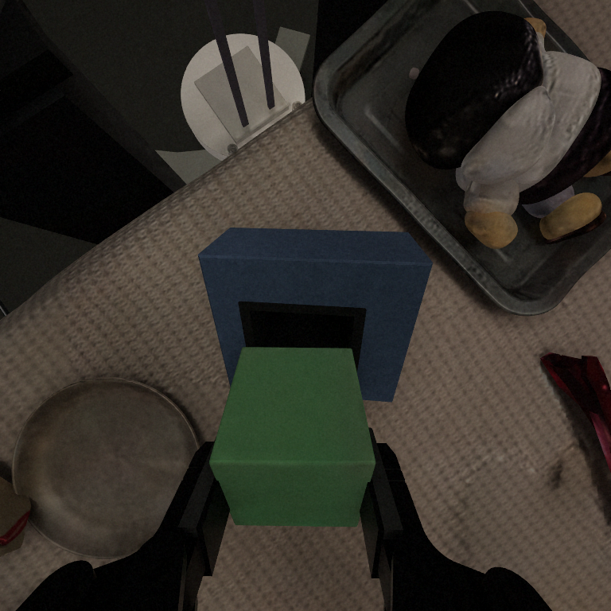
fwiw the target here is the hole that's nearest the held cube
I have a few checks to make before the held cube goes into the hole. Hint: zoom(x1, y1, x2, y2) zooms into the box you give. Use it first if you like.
zoom(130, 300, 430, 600)
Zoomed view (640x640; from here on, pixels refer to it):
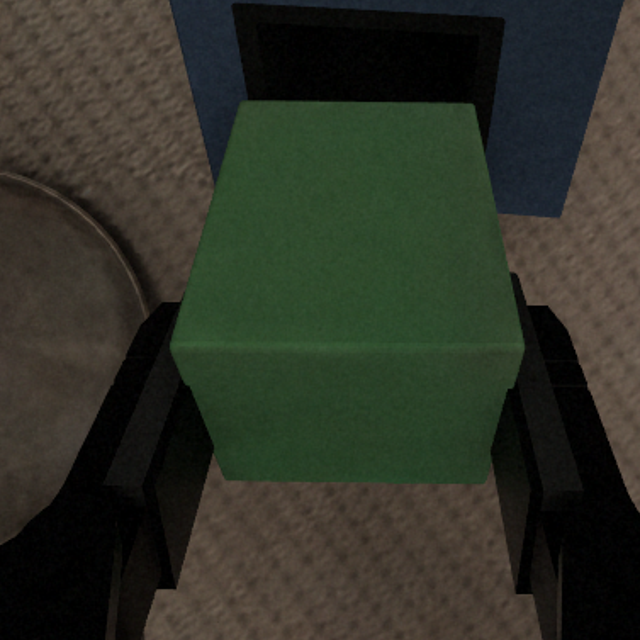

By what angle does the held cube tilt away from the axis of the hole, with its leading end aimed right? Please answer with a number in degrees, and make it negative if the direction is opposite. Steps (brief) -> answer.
Leading end at (360, 178)
30 mm back along its center line: (354, 304)
If it were straight, that would be at (342, 304)
The difference has a component of 12.1 px right
At about 5.25 px/mm, that's 12.1 / 5.25 = 2.3 mm
Its back end leans asin(2.3 / 30) = 4° that way, so its leading end points left
So: -4

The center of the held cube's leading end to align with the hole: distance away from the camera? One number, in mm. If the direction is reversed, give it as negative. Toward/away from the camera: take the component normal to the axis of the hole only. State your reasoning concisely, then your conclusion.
Leading end at (360, 178), hole at (367, 111)
Gap along the axis ≈ 15.1 mm
Pushed straight in, it lands at (367, 132)
Its miss has a component of 20.1 px away from the camera
Scale that way ≈ 2.82 px/mm
Offset = 20.1 / 2.82 = 7.1 mm
So: -7.1

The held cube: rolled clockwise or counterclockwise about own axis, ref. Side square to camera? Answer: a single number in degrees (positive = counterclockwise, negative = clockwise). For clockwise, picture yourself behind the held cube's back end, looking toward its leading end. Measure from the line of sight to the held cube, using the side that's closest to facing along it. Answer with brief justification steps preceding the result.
Across its leading end, its midline runs from (254, 177) to (466, 179)
Square to the camera, that would run from (254, 173) to (466, 183)
So it's rolled about 3° counterclockwise
So: 3
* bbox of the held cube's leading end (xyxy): [239, 98, 476, 243]
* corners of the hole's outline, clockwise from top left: (255, 22), (480, 34), (461, 186), (278, 173)
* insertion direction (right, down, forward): [0.09, -0.54, 0.83]
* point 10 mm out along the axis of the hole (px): (363, 141)
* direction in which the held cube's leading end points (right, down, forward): [0.02, -0.55, 0.84]
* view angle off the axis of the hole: 44°
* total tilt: 4°
